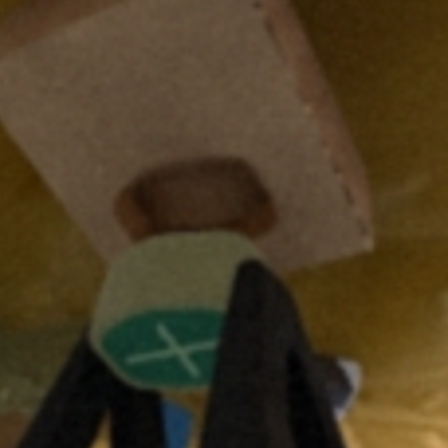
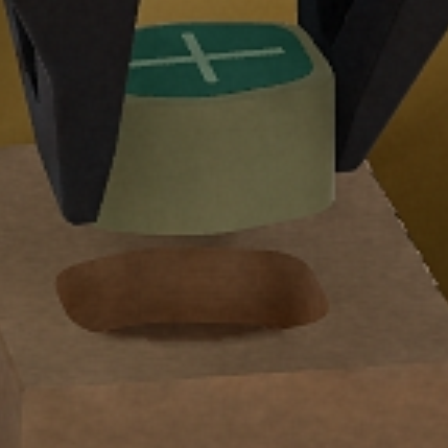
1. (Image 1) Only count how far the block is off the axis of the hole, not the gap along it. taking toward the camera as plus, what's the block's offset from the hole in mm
-3 mm
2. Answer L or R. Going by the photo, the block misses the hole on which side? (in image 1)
R
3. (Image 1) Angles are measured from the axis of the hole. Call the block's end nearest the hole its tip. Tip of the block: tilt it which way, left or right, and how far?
2° to the left
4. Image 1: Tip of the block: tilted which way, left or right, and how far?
2° to the right
